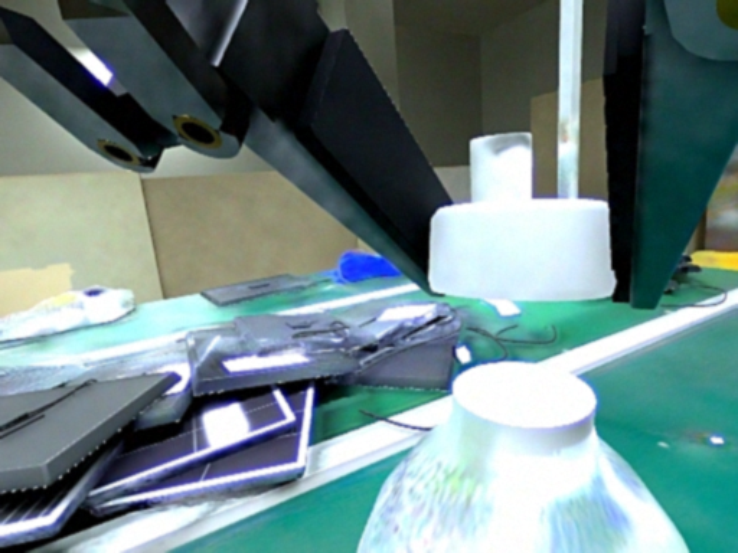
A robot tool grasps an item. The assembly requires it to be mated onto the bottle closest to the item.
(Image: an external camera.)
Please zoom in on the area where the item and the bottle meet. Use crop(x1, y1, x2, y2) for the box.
crop(330, 110, 700, 480)
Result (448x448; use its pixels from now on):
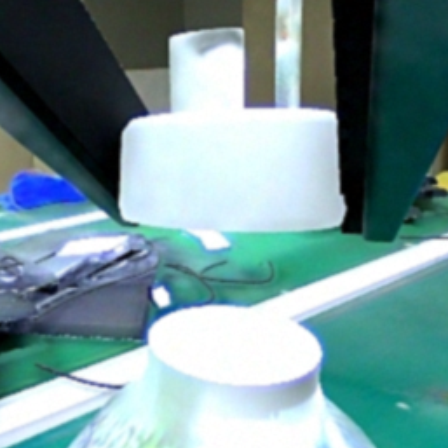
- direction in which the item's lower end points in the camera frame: [0.01, 1.00, 0.08]

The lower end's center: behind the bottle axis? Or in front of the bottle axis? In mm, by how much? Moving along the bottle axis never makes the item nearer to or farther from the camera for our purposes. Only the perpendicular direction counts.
2 mm in front

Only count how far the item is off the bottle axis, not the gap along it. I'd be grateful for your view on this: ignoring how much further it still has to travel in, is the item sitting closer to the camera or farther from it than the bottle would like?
closer

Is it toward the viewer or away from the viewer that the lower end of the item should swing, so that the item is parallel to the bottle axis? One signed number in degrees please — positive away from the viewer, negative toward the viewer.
+8
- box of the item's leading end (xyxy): [120, 208, 343, 232]
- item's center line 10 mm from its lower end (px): [225, 159]

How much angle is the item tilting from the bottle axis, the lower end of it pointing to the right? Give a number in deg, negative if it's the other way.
-1
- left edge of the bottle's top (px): [147, 332]
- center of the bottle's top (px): [229, 339]
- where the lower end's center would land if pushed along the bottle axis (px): [225, 345]
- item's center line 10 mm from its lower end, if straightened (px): [223, 160]
